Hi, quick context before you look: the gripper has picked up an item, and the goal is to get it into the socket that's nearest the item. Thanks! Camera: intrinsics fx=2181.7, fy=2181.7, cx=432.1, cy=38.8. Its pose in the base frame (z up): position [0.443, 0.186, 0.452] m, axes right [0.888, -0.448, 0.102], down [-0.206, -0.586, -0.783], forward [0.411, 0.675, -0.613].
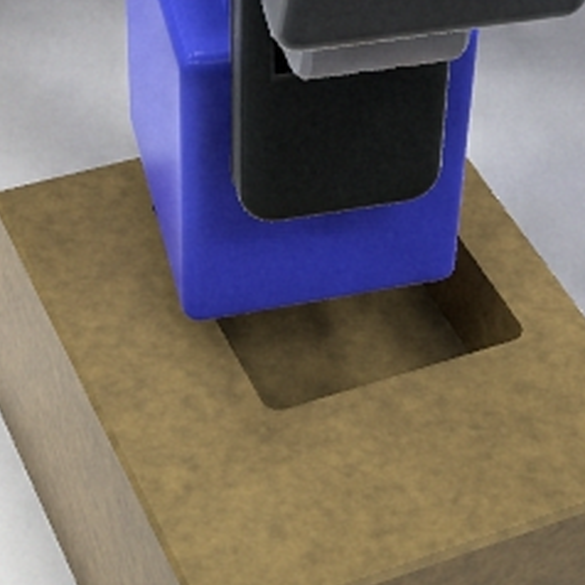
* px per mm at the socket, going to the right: 8.5
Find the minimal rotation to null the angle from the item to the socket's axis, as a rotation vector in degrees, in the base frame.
[-1, 3, 0]
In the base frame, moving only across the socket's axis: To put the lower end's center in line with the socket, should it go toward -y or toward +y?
-y
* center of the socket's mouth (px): [334, 266]
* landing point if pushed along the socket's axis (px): [285, 217]
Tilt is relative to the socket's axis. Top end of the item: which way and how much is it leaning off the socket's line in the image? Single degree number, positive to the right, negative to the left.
-2°
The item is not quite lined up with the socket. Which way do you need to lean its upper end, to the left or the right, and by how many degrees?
To the right, 2°
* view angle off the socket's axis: 46°
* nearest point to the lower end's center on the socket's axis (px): [336, 247]
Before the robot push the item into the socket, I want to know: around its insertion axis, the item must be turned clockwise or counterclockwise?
Counterclockwise
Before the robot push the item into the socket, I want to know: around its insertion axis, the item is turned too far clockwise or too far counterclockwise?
Too far clockwise
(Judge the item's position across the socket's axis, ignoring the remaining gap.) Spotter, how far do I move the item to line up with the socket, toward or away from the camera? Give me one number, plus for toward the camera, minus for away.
+7.7 mm
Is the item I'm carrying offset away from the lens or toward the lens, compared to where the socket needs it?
It's offset away from the lens.
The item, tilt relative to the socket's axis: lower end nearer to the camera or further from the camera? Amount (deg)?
further, 2°
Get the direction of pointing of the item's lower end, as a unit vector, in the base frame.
[0.05, 0.02, -1.00]
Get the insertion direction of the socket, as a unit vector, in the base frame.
[0.00, 0.00, -1.00]
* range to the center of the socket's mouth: 26.0 cm
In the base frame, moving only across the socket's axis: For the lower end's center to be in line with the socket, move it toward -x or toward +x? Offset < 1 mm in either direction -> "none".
+x
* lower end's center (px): [287, 198]
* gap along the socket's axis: 3.1 mm
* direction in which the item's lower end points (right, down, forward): [-0.07, 0.76, 0.65]
